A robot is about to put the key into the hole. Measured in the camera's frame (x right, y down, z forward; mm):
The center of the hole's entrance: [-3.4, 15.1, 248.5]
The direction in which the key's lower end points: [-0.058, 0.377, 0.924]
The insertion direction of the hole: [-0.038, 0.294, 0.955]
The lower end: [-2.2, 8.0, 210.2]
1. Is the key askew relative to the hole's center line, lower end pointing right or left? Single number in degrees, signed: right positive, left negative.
-1.2
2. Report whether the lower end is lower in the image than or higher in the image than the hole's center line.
lower
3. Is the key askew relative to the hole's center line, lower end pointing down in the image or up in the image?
down
